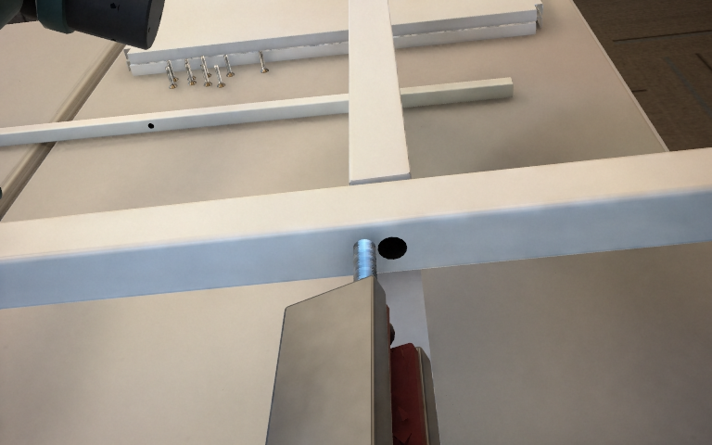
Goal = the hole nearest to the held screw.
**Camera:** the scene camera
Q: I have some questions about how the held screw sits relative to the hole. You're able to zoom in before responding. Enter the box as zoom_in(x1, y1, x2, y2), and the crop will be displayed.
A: zoom_in(300, 160, 440, 300)
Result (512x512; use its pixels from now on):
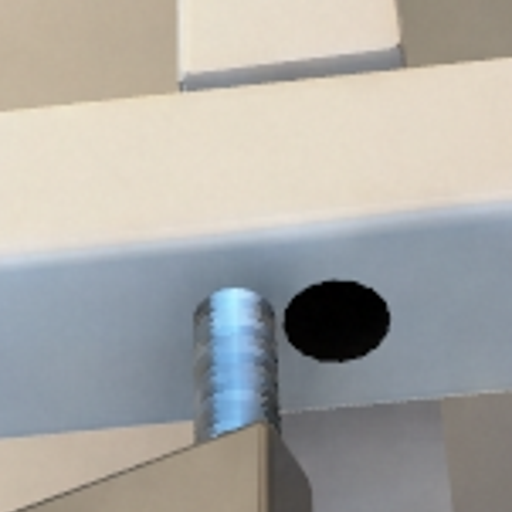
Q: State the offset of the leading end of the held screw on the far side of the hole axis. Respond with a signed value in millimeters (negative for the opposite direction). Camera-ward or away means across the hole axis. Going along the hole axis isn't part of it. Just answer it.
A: -2
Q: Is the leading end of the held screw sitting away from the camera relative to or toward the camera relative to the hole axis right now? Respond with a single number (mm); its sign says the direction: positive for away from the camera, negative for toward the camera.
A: -2
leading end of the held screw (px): (234, 313)
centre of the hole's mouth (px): (337, 321)
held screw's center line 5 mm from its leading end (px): (235, 370)
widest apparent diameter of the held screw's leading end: 82 px
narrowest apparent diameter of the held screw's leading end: 62 px
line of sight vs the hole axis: 40 degrees
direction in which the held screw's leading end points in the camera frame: [-0.01, -0.62, 0.79]
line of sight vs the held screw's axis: 40 degrees
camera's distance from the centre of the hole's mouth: 14.8 cm
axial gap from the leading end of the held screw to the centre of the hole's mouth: 2 mm
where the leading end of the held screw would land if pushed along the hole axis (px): (233, 295)
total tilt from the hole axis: 1 degree
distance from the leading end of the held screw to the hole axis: 6 mm
